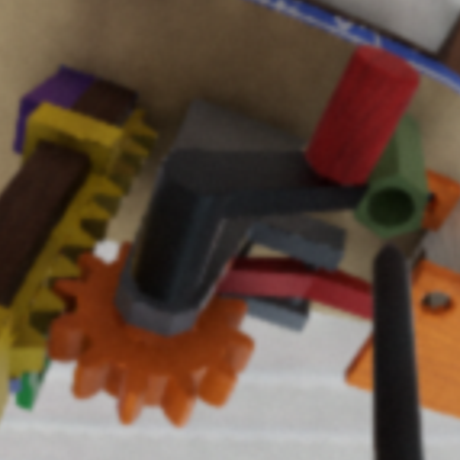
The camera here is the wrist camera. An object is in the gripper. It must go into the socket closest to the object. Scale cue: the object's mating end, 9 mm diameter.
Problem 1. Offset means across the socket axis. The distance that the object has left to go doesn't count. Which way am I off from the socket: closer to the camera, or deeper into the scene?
Closer to the camera.

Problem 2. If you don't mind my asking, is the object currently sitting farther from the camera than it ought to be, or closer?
closer

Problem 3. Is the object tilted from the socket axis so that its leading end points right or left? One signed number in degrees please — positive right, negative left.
0

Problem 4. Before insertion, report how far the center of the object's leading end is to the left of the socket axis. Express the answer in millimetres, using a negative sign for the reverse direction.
1
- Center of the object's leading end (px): [389, 248]
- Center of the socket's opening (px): [390, 207]
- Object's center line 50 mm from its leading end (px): [396, 408]
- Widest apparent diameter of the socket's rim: 48 px
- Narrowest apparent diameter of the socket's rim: 40 px
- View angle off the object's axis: 37 degrees
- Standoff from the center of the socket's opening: 29 mm
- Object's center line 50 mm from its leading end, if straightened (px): [396, 408]
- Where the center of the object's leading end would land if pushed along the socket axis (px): [387, 185]
